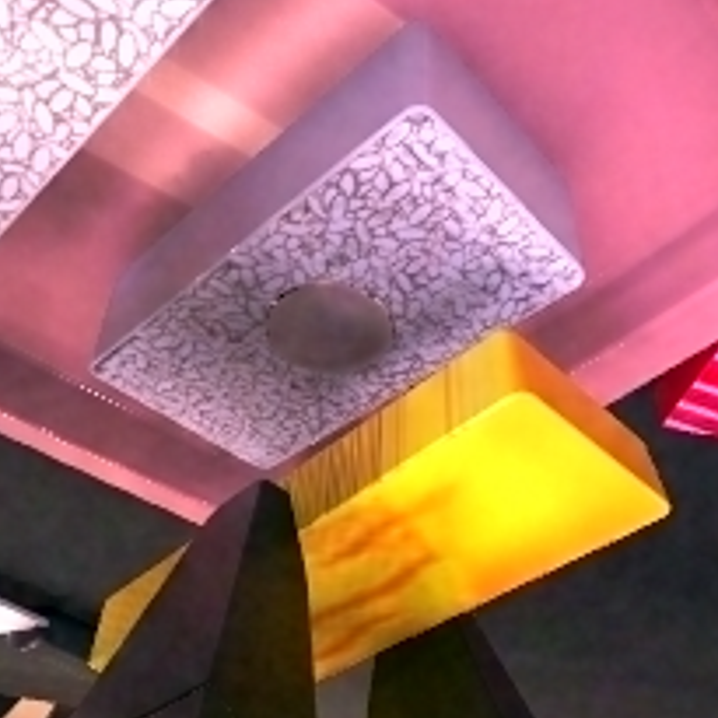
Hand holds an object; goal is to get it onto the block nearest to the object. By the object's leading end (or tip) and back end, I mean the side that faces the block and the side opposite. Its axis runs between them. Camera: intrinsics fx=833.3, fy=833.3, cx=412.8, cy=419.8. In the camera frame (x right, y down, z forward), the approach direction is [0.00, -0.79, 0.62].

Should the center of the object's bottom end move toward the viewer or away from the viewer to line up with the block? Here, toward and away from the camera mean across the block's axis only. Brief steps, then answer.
Leading end at [344, 530], block at [323, 332]
Gap along the axis ≈ 29.7 mm
Pushed straight on, it lands at [353, 360]
Its miss has a component of 25.8 px away from the viewer
Scale that way ≈ 4.61 px/mm
Offset = 25.8 / 4.61 = 5.6 mm
Answer: toward
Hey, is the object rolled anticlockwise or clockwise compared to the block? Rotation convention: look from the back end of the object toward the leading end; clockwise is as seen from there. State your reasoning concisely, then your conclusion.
Across its leading end, its midline runs from [265, 485] to [413, 569]
Matched to the block, that would run from [269, 483] to [409, 571]
So it's rolled about 3° anticlockwise
Answer: anticlockwise
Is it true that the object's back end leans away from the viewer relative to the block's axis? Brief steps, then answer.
If it were straight, the object would be seen about 59° from end-on
It's seen about 55° from end-on
Its back end leans 59 - 55 = 4° toward the viewer, so its leading end points away from the viewer
Answer: no
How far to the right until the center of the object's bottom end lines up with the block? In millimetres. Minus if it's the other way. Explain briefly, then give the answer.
Leading end at [344, 530], block at [323, 332]
Gap along the axis ≈ 29.7 mm
Pushed straight on, it lands at [353, 360]
Its miss has a component of 31.5 px to the right
Scale that way ≈ 6.75 px/mm
Offset = 31.5 / 6.75 = 4.7 mm
Answer: -4.7
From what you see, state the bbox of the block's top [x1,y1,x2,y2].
[78, 96, 599, 476]
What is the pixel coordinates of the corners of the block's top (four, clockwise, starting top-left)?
[78, 373], [421, 96], [599, 285], [264, 476]
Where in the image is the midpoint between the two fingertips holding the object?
[354, 550]
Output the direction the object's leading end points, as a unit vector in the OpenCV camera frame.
[0.00, -0.73, 0.68]
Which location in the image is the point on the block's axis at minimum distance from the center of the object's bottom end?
[308, 504]
